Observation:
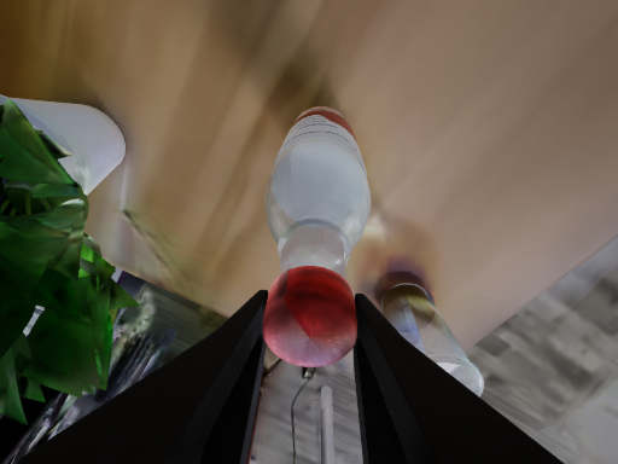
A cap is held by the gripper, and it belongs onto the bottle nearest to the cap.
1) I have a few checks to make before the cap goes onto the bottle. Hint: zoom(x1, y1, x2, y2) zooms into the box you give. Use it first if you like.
zoom(250, 210, 410, 370)
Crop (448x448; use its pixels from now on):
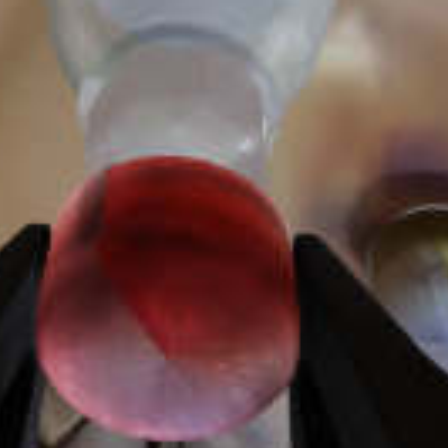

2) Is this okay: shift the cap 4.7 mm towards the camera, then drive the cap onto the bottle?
Yes. It's already straight, so go ahead.
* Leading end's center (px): (171, 255)
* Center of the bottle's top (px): (175, 173)
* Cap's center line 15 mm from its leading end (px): (168, 343)
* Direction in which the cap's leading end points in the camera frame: [0.03, -0.50, 0.87]

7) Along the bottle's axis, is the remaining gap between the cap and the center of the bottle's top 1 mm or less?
No
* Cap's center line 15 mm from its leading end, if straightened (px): (166, 343)
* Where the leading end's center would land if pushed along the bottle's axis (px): (174, 199)
